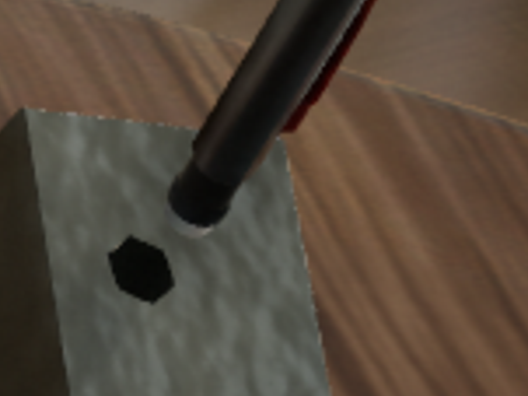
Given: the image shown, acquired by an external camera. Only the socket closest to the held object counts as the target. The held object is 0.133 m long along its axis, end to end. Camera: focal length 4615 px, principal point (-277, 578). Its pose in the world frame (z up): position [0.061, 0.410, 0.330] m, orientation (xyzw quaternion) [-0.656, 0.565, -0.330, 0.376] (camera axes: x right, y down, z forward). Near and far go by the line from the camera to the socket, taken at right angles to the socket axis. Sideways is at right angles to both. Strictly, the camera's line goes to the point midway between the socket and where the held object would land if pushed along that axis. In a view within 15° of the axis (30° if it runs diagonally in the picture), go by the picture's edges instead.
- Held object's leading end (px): (186, 218)
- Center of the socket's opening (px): (141, 269)
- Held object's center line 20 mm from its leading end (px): (249, 116)
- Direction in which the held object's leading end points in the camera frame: [-0.30, 0.55, 0.78]
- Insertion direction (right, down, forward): [-0.39, 0.41, 0.82]
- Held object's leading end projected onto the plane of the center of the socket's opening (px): (145, 260)

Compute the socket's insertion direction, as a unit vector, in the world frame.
[0.45, 0.45, -0.77]

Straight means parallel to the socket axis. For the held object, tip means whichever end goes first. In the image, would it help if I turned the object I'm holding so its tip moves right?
No

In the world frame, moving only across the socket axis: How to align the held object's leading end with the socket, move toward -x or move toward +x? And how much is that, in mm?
1.5 mm -x

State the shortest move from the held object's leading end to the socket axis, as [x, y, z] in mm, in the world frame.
[-1.5, 0.3, -0.7]

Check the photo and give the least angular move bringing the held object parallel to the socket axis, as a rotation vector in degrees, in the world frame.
[7, -7, 0]

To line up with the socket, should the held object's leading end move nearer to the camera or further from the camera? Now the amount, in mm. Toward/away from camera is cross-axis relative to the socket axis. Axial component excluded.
1.6 mm nearer

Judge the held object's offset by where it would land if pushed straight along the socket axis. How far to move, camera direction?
1.6 mm toward the camera.

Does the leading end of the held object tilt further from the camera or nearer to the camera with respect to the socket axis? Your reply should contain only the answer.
Nearer
